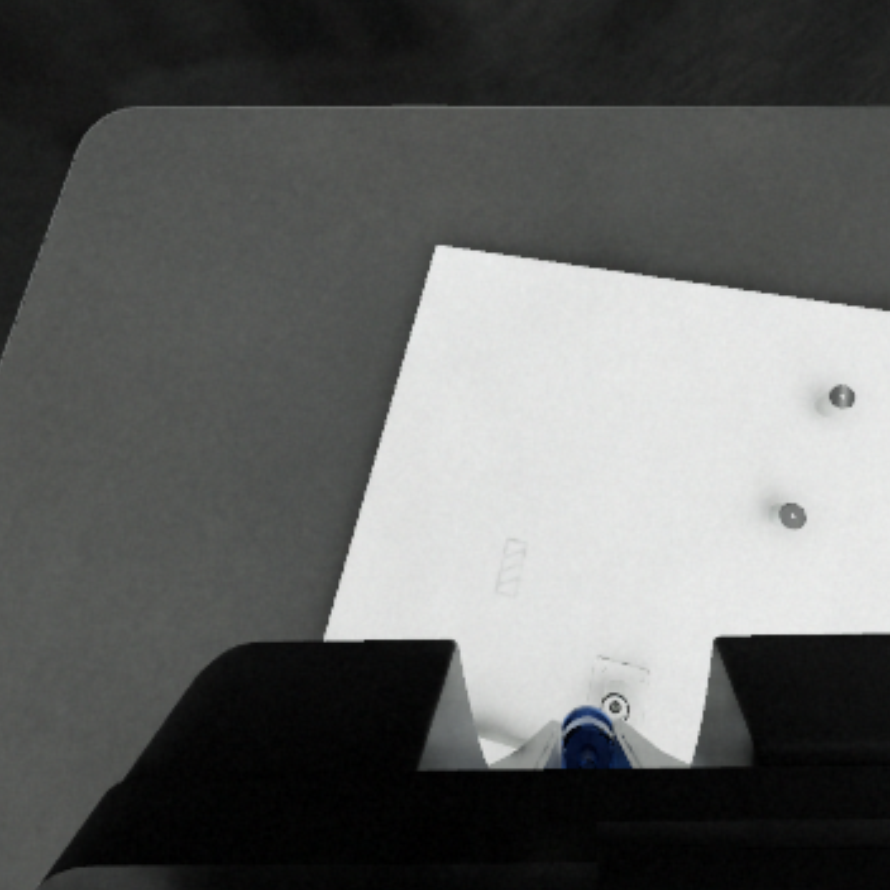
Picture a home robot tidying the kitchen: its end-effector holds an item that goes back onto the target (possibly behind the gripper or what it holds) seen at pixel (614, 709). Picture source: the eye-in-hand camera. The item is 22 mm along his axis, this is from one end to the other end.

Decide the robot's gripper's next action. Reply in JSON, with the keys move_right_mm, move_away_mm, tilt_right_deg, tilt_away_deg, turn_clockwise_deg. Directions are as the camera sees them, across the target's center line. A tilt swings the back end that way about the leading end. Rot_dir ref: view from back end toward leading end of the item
{"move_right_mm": 5.2, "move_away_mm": 0.8, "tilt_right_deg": -5, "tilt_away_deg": 5, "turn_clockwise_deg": 0}

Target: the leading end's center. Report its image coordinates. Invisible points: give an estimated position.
(587, 738)

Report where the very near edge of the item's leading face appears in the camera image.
(594, 705)

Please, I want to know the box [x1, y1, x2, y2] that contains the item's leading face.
[558, 704, 616, 773]

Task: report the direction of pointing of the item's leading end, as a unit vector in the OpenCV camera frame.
[0.04, 0.33, 0.94]

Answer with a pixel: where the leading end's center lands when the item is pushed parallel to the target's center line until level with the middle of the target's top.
(598, 700)

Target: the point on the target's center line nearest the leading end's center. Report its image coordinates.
(607, 749)

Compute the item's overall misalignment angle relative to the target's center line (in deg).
7.0
